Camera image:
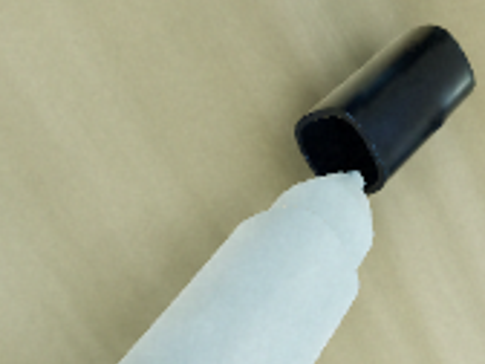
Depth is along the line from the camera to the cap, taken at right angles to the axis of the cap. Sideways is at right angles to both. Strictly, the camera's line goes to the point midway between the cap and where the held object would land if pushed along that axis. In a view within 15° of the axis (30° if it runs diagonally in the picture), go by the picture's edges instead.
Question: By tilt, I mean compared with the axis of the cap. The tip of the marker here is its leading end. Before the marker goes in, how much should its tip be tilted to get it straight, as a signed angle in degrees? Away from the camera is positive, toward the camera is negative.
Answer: -14.4°
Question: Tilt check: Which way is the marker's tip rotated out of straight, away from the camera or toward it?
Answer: The tip is rotated 14.4° away from the camera.
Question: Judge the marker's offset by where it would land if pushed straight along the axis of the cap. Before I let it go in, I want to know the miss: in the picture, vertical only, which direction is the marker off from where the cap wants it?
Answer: Down
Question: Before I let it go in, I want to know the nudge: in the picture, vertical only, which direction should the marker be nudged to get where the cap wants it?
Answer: Up
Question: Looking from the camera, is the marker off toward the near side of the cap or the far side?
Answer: Near side
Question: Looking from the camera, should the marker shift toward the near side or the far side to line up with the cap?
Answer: Far side
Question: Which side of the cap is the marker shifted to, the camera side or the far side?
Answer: The camera side, 3.9 mm.
